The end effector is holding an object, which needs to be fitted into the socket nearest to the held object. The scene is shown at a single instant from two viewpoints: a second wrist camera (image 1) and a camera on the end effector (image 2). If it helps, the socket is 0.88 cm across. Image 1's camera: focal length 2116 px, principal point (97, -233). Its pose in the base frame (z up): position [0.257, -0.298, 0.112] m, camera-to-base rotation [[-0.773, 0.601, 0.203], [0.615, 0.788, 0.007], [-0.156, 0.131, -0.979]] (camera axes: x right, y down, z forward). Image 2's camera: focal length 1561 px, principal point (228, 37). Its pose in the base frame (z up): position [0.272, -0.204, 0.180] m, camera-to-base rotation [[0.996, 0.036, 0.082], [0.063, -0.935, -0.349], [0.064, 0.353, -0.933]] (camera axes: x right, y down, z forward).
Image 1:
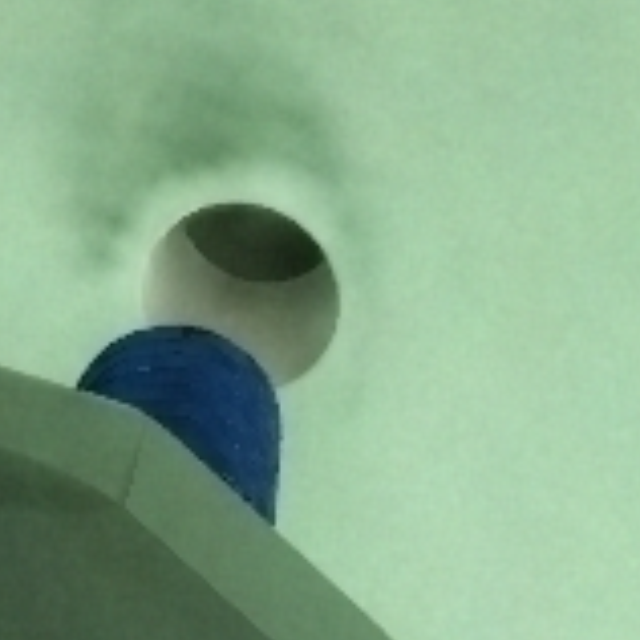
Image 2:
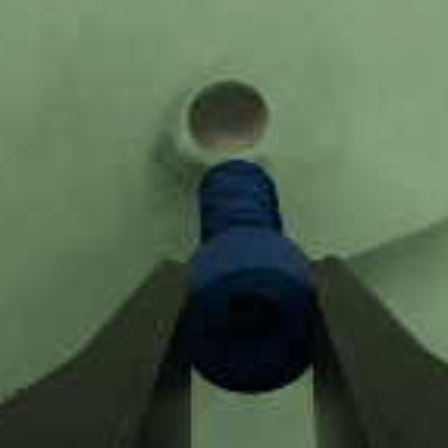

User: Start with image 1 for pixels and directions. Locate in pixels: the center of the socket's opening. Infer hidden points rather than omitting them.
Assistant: (239, 299)

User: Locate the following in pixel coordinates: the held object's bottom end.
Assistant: (175, 422)

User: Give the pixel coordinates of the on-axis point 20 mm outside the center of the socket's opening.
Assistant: (189, 507)

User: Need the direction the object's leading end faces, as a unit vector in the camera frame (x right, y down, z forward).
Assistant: [0.12, -0.14, 0.98]

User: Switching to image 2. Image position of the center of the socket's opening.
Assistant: (228, 119)

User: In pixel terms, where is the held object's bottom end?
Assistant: (237, 195)

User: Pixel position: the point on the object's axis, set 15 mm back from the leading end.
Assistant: (245, 262)

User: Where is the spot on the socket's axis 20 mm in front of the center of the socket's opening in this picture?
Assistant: (241, 199)

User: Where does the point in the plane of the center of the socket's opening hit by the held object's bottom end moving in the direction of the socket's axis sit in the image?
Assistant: (227, 132)

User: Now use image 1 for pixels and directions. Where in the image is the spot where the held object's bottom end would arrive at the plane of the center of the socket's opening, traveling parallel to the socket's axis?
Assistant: (217, 272)

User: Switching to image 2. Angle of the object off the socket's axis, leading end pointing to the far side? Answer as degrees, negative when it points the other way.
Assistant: 2

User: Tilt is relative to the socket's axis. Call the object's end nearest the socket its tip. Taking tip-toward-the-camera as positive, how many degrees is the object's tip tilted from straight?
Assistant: -2 degrees

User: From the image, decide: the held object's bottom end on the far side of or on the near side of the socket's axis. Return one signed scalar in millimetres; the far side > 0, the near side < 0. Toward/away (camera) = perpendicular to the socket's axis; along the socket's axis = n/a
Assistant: 1.6

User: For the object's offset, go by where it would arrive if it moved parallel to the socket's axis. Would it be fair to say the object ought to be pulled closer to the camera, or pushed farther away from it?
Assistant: pulled

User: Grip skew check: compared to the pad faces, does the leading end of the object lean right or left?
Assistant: left
